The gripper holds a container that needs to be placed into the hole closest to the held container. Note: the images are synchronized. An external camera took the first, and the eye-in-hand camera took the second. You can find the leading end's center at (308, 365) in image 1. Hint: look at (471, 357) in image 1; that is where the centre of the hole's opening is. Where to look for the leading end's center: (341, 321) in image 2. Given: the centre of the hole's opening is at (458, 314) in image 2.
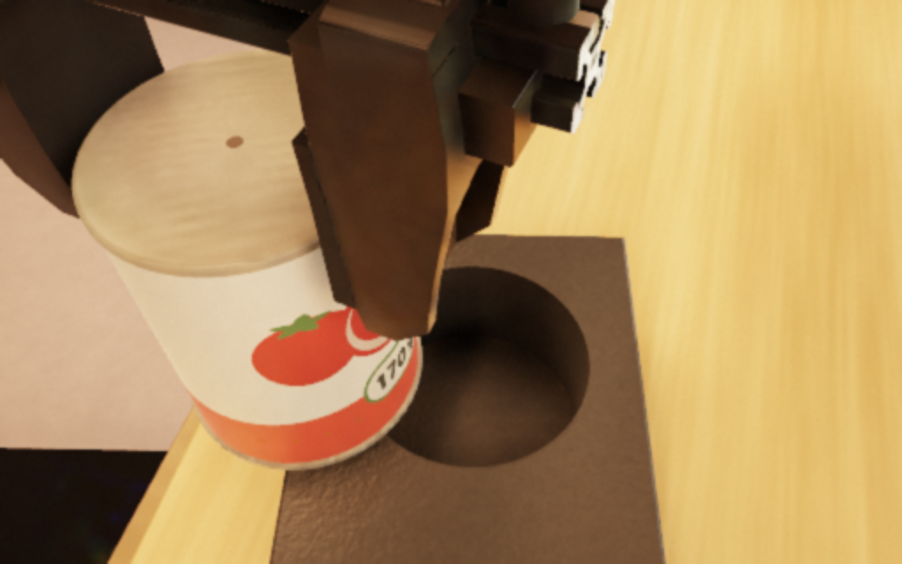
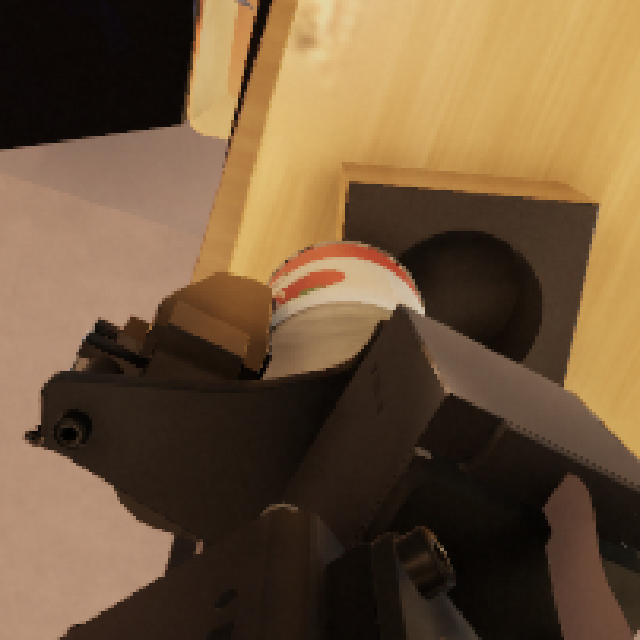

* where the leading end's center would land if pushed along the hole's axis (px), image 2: (340, 319)
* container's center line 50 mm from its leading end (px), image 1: (248, 186)
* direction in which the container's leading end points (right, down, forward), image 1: [0.04, 0.62, 0.78]
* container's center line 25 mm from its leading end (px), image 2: (342, 353)
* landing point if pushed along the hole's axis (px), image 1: (309, 370)
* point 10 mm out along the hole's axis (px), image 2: (465, 326)
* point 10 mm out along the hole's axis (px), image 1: (472, 330)
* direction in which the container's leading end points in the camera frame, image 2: [-0.05, -0.35, 0.94]
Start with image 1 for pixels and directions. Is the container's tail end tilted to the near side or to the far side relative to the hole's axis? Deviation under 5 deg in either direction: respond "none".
none
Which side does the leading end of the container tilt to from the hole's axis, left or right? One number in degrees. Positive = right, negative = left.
1
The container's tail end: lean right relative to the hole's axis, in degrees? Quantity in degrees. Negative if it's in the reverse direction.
-1
